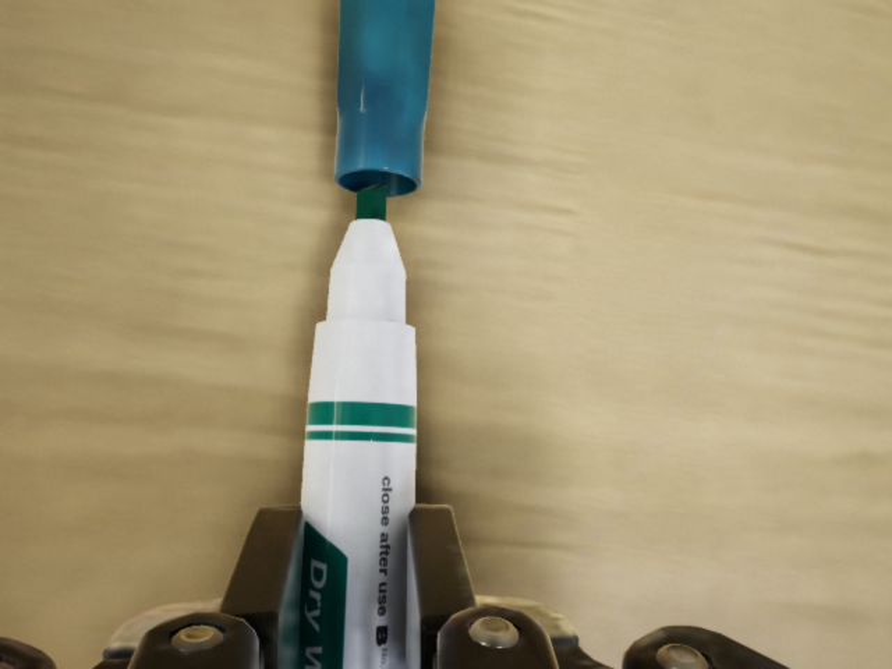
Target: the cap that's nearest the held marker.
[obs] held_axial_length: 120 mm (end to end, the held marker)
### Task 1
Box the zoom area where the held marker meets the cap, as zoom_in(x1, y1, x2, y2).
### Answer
zoom_in(300, 130, 490, 320)
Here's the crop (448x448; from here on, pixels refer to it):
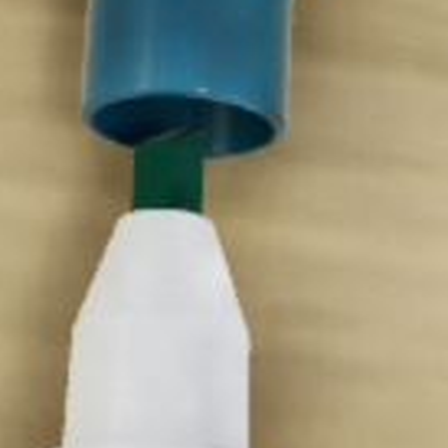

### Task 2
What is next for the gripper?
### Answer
It's lined up and straight, so guide it straight in.

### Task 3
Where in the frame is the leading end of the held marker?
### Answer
[178, 121]

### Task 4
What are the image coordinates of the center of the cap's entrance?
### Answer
[183, 127]

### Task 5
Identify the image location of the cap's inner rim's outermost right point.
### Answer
[275, 133]

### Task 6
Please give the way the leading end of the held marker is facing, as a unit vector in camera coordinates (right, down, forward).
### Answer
[0.03, -0.99, 0.15]

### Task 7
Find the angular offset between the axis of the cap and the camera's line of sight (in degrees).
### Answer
71.2

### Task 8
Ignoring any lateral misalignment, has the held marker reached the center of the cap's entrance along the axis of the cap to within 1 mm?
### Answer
yes

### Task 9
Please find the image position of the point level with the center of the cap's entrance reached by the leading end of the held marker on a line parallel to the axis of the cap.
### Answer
[178, 118]

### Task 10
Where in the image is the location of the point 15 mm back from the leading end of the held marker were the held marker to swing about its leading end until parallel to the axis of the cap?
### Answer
[166, 329]

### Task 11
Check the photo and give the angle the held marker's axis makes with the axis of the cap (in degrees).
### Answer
0.7
